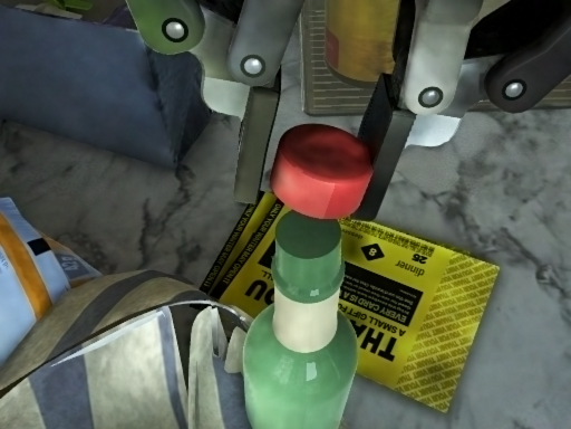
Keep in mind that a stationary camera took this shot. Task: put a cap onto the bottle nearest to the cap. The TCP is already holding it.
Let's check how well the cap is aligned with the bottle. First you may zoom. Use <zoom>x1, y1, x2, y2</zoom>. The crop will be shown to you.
<zoom>230, 140, 440, 350</zoom>
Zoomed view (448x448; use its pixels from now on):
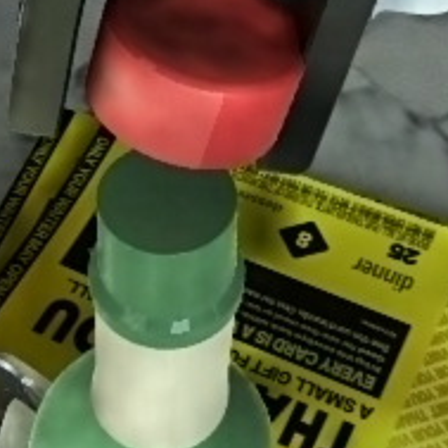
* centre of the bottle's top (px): (167, 196)
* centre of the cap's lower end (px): (183, 101)
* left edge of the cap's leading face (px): (84, 83)
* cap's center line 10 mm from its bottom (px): (202, 41)
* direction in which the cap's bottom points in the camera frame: [-0.21, 0.72, 0.67]
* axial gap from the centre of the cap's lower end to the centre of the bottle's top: 24.0 mm
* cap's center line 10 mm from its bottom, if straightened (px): (183, 47)
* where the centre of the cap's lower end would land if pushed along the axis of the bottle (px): (183, 211)
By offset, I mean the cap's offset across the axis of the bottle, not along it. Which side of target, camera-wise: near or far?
Near.
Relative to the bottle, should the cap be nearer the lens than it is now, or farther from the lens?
Farther
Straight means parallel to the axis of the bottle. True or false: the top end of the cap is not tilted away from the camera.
False
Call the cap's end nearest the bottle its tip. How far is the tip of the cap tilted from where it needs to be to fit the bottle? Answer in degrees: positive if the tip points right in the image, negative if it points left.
-14°
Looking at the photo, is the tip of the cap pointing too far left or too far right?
It's pointing too far left.
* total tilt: 16°
